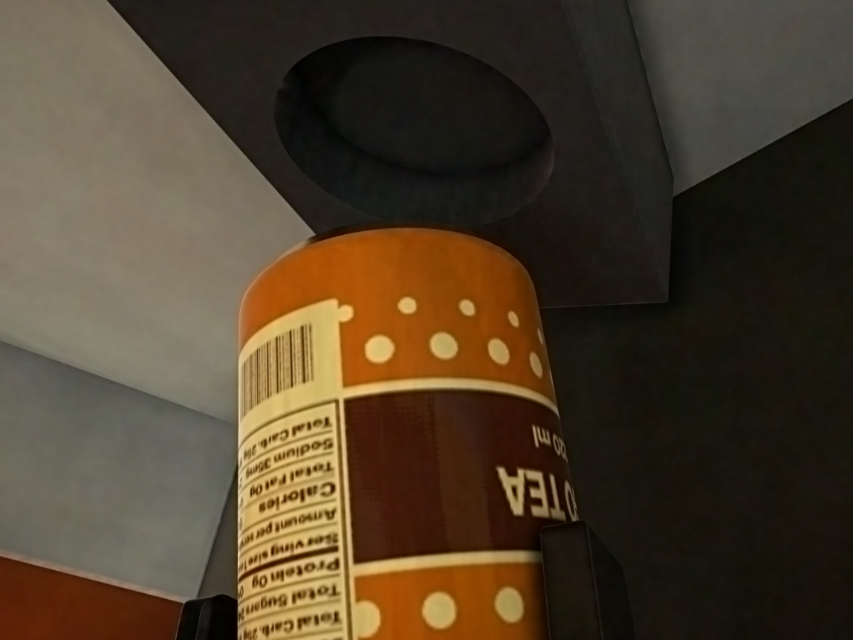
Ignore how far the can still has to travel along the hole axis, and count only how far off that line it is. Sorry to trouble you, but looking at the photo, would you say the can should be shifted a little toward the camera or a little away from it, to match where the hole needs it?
toward

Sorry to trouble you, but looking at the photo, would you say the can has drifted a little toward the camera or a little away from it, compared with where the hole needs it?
away

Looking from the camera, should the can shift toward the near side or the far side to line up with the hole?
Near side

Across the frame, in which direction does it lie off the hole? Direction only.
right

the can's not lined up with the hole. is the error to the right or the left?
to the right

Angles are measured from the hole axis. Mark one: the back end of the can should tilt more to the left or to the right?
left
